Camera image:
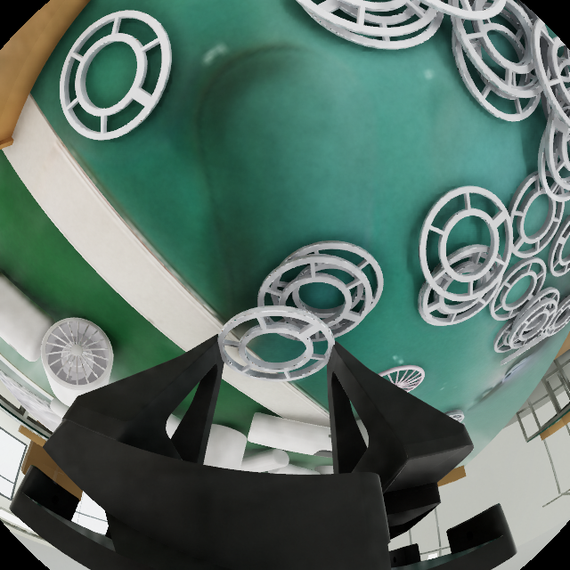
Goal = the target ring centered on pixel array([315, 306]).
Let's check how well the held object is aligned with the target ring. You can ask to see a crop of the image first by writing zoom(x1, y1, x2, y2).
zoom(70, 110, 370, 410)
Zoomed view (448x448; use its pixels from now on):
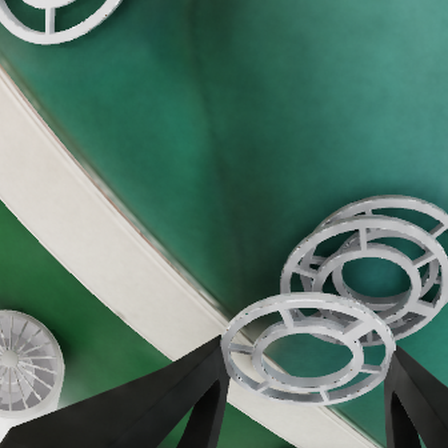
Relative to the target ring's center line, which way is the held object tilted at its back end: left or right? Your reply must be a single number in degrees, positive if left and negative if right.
-1
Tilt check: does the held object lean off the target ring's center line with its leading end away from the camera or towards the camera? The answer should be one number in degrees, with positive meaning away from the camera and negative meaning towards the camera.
0
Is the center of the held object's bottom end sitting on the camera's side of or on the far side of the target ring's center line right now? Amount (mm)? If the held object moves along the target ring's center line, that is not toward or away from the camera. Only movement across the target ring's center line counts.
12 mm to the far side
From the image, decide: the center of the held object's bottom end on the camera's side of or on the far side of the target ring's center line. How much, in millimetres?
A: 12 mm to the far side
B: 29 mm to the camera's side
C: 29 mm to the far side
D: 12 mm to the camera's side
A
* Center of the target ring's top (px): (367, 293)
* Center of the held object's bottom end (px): (307, 351)
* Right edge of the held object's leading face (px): (390, 346)
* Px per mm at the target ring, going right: 3.3
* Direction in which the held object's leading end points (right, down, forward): [-0.02, -0.63, 0.78]
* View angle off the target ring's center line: 44°
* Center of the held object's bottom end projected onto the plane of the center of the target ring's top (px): (308, 322)
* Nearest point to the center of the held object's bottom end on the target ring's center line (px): (370, 322)
